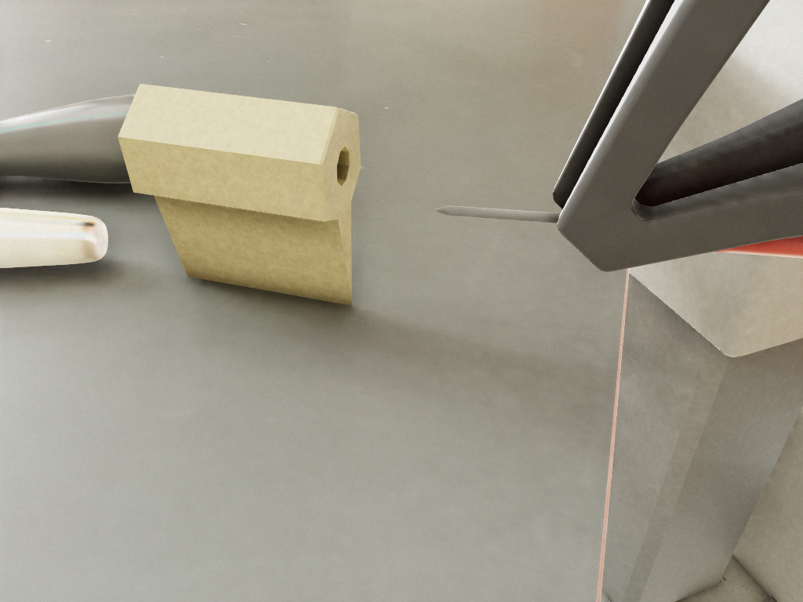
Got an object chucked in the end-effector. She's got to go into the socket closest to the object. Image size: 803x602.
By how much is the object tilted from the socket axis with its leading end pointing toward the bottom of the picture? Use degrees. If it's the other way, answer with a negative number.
+4

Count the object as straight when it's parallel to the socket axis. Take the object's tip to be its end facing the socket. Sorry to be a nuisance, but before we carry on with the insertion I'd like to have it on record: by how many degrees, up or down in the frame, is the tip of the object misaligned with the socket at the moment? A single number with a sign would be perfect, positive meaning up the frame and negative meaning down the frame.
-4°

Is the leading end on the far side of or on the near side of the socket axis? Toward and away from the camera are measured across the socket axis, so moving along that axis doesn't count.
far side

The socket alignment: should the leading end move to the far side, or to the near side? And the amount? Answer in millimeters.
near side, 5.9 mm

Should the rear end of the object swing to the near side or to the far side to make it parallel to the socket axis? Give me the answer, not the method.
far side
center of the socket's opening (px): [343, 166]
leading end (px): [436, 209]
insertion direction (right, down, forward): [-0.96, -0.17, 0.20]
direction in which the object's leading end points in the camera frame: [-0.96, -0.10, 0.28]
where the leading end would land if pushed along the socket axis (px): [347, 197]
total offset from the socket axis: 8.7 mm
